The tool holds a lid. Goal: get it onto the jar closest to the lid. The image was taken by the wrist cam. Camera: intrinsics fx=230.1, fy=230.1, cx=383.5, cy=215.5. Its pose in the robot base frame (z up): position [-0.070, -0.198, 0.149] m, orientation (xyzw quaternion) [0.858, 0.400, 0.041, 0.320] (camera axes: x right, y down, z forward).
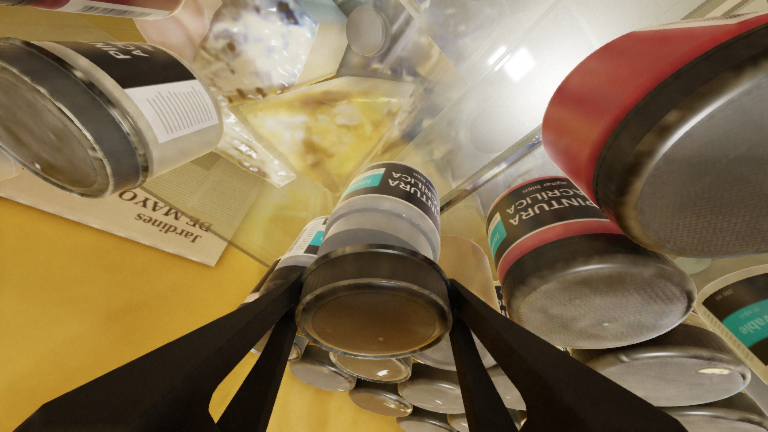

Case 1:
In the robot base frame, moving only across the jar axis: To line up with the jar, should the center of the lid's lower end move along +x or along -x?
-x
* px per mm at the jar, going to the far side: 1.2
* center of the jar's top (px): (372, 274)

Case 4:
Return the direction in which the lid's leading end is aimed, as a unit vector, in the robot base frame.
[-0.14, -0.11, -0.98]

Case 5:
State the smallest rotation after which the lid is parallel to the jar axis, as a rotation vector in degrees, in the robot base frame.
[6, -8, 0]
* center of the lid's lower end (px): (375, 296)

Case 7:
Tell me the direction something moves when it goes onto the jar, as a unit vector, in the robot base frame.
[0.00, 0.00, -1.00]
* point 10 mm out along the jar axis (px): (367, 290)
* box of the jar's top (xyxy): [316, 228, 432, 308]
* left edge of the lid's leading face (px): (300, 287)

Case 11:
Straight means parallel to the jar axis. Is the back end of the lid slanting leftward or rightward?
It slants rightward.
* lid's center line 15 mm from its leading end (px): (374, 327)
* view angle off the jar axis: 52 deg
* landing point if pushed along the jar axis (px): (380, 277)
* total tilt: 10 deg
